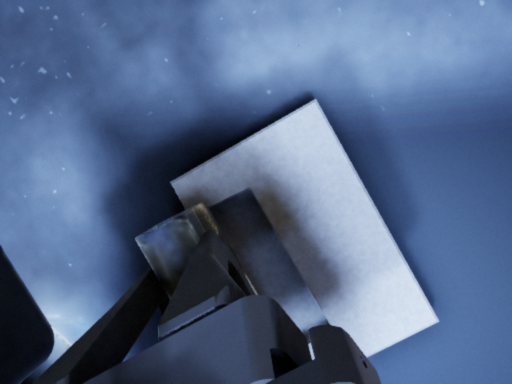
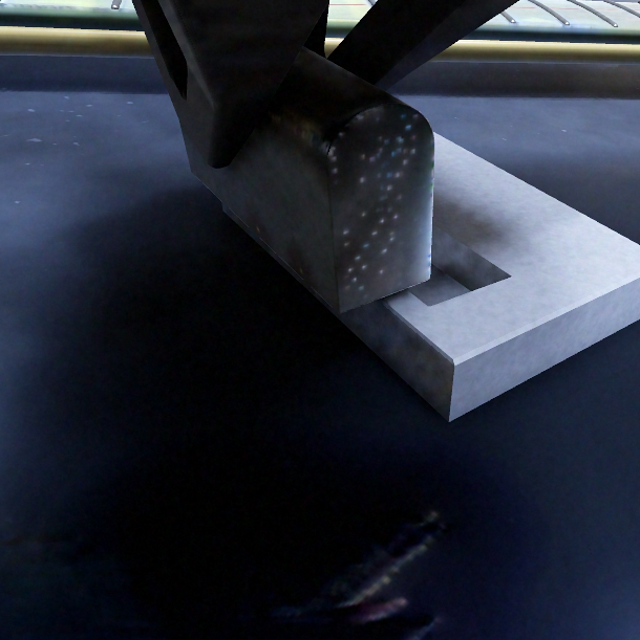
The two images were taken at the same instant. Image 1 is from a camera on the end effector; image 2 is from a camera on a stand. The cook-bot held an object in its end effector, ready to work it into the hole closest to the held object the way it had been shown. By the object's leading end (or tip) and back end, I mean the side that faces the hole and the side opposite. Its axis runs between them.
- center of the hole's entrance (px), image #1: (268, 270)
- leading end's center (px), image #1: (223, 282)
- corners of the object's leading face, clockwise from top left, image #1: (160, 222), (204, 198), (287, 342), (242, 364)
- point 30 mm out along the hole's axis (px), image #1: (261, 290)
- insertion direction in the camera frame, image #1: [0.10, -0.08, 0.99]
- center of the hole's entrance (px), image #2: (379, 223)
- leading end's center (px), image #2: (300, 222)
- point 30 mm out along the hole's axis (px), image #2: (381, 86)
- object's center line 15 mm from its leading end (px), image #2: (292, 155)
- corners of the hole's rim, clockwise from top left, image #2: (267, 177), (343, 162), (511, 276), (431, 308)
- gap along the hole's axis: 0.3 cm
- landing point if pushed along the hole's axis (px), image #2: (301, 233)
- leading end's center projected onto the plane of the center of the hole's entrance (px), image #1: (224, 280)
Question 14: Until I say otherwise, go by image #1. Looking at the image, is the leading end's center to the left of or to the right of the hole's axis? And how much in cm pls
1.7 cm left
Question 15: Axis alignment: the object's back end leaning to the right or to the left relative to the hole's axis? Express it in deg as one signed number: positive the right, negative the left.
-1.9
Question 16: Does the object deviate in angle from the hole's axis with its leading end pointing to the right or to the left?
right
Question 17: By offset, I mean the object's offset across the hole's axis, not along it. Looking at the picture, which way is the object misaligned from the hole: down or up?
Down
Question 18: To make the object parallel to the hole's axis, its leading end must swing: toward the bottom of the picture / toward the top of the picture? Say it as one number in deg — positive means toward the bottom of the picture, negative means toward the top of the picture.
2.7
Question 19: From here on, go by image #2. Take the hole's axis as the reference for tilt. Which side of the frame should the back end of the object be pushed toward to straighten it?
Right
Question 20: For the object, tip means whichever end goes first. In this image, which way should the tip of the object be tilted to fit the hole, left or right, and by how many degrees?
Left, 1.8 degrees
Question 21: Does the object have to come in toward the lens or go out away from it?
out
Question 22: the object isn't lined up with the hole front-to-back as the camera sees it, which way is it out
forward, toward the camera
